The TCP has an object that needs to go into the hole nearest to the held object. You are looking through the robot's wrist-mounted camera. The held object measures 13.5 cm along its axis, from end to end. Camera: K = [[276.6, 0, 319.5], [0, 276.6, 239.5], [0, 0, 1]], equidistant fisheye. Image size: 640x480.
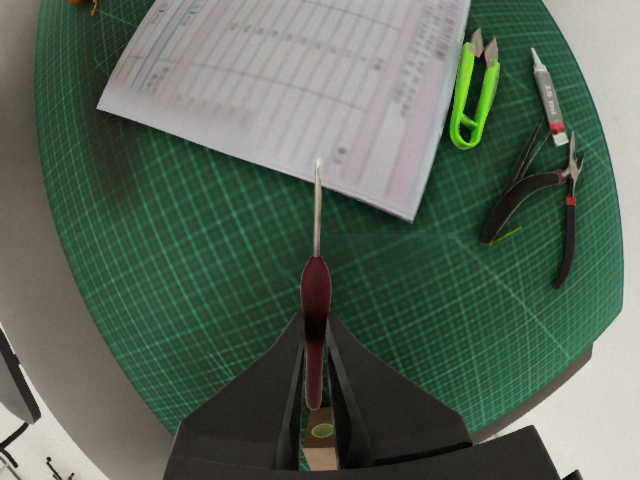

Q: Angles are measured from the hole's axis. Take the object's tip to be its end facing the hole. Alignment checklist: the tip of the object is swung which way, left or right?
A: left
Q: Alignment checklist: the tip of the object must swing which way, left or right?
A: right
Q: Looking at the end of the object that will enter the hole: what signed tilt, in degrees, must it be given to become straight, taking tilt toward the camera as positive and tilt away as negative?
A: 18°
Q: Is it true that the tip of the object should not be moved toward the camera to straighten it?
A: No
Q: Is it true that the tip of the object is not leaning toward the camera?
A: Yes
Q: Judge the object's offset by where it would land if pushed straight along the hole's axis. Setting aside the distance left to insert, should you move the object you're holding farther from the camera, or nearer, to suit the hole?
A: Nearer
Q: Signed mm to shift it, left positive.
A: -2 mm
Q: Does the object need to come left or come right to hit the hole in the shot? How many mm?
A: Right, 2 mm
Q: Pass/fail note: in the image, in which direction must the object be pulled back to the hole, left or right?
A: Right
